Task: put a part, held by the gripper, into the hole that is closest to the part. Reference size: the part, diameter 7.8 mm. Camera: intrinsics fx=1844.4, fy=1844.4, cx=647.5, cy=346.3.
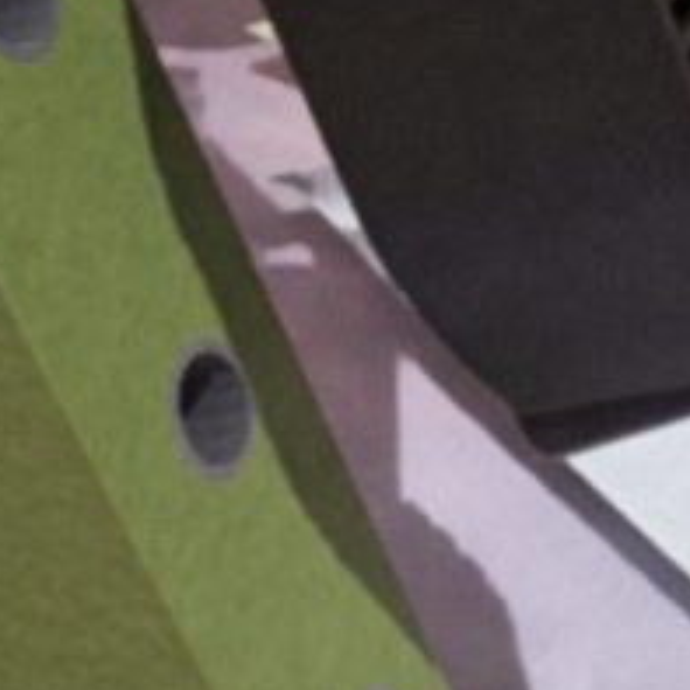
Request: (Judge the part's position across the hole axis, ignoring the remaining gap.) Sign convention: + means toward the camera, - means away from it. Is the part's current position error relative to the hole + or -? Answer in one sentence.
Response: The error is -.

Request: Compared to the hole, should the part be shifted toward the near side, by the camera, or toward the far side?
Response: Toward the near side, 7.5 mm.

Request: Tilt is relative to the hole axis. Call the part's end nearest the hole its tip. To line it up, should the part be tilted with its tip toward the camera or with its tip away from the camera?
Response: Tilt it 8° with its tip toward the camera.

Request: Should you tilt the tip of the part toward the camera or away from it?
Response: toward

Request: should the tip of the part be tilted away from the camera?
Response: no

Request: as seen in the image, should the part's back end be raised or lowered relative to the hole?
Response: it should be lowered.

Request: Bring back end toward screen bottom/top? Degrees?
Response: Toward screen bottom, 9°

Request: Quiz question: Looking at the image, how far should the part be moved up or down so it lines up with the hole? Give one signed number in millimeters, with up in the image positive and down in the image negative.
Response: +4.0 mm

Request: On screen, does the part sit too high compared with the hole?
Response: No

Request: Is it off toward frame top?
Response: No
